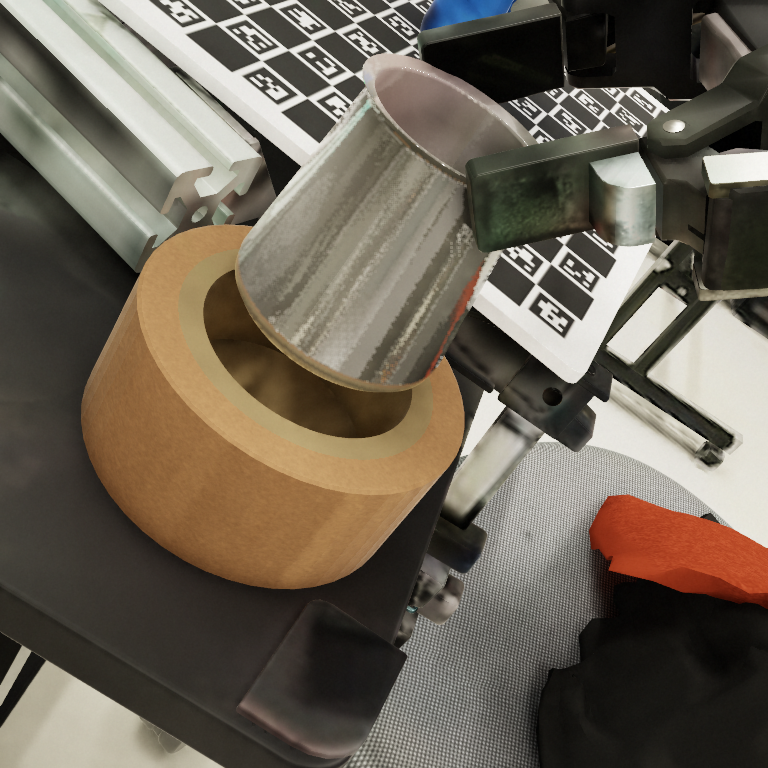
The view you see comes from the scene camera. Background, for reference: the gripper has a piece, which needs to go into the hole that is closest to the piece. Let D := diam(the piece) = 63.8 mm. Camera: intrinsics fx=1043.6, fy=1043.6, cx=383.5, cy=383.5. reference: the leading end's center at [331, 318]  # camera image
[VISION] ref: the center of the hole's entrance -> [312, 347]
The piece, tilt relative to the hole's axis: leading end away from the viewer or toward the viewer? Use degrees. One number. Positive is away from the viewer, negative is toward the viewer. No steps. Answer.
-1.3

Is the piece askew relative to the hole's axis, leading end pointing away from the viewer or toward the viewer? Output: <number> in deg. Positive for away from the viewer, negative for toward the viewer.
-1.3

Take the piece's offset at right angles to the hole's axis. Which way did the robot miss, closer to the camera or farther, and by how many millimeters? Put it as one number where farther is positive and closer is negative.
+7.0 mm

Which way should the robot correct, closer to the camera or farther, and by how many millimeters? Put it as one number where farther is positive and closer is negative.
-7.0 mm
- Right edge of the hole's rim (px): [409, 411]
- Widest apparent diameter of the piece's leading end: 208 px
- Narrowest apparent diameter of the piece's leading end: 112 px
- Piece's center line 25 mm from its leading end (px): [375, 251]
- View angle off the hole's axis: 54.1°
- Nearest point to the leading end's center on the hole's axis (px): [323, 329]
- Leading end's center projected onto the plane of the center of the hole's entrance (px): [320, 335]
